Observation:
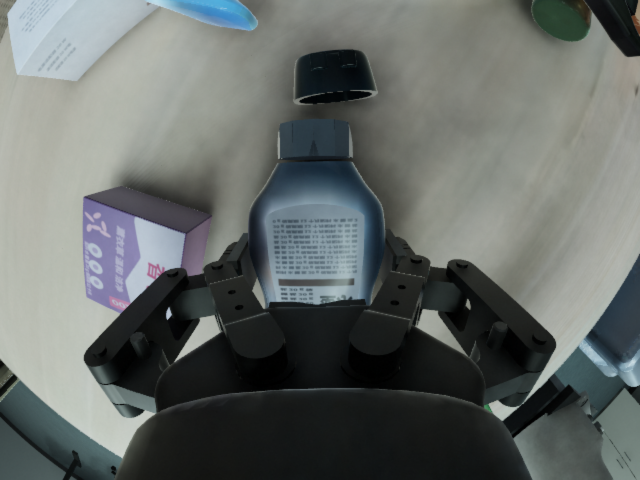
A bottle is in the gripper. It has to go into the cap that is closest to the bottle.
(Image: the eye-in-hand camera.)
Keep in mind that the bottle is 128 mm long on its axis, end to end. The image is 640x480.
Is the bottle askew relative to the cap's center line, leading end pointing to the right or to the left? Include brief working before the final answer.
Leading end at [314, 125]
50 mm back along its center line: [316, 228]
If it were straight, that would be at [326, 225]
The difference has a component of 9.8 px to the left
At about 2.01 px/mm, that's 9.8 / 2.01 = 4.9 mm
Its rear end leans asin(4.9 / 50) = 6° that way, so its leading end points to the right
Answer: right
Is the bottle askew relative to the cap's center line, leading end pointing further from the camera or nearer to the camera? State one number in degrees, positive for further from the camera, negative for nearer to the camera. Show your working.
If it were straight, the bottle would be seen about 87° from end-on
It's seen about 80° from end-on
Its rear end leans 87 - 80 = 7° nearer to the camera, so its leading end points further from the camera
Answer: 7
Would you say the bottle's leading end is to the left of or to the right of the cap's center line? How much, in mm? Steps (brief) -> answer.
Leading end at [314, 125], cap at [335, 97]
Gap along the axis ≈ 12.2 mm
Pushed straight in, it lands at [311, 100]
Its miss has a component of 24.2 px to the left
Scale that way ≈ 2.13 px/mm
Offset = 24.2 / 2.13 = 11.4 mm
Answer: 11.4 mm left
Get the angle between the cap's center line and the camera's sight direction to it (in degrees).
82
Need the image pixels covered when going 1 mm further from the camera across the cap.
0.3
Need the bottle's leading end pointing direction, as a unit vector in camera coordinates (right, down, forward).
[-0.02, -0.97, -0.23]
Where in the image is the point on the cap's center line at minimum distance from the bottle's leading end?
[338, 122]
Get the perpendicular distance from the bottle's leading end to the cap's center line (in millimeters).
11.4
